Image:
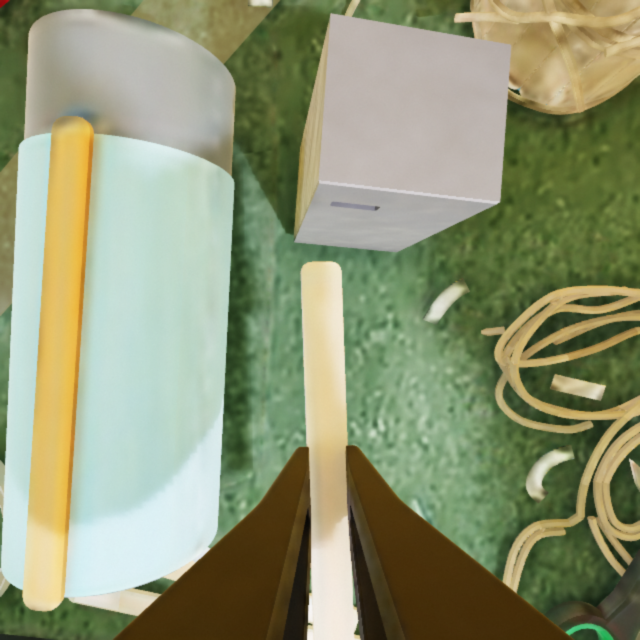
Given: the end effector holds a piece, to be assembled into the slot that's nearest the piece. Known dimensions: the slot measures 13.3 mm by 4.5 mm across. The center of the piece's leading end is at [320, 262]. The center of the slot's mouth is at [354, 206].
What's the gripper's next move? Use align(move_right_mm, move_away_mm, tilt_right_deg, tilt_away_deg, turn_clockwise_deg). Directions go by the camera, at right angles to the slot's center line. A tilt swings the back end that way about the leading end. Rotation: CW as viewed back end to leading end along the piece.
align(8.0, 2.6, -6, 0, 1)
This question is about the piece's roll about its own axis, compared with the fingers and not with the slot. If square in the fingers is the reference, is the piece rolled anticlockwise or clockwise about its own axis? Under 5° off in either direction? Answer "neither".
Clockwise
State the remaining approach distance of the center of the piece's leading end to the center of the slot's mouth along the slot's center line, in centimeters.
1.6 cm
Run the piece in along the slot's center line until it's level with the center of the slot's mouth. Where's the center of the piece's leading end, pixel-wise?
[325, 201]
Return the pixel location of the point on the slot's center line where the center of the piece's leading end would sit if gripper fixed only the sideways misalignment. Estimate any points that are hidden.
[350, 265]
